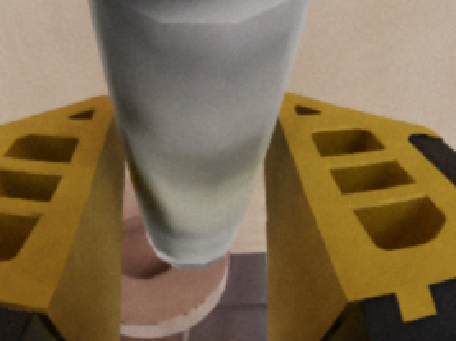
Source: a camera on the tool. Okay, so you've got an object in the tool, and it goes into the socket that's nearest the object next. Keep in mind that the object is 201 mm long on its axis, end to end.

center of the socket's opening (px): (141, 246)
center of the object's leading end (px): (191, 229)
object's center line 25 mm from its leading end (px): (194, 205)
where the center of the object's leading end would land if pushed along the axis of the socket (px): (193, 264)

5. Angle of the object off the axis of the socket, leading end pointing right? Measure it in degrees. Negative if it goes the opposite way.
-1

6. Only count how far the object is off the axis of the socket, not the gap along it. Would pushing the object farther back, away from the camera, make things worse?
No

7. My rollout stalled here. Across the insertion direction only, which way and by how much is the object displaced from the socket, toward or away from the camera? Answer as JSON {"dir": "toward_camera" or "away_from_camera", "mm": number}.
{"dir": "toward_camera", "mm": 11.0}

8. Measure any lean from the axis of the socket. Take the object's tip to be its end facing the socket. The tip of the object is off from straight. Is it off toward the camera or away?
away

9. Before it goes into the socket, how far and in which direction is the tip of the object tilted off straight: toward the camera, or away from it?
10° away from the camera
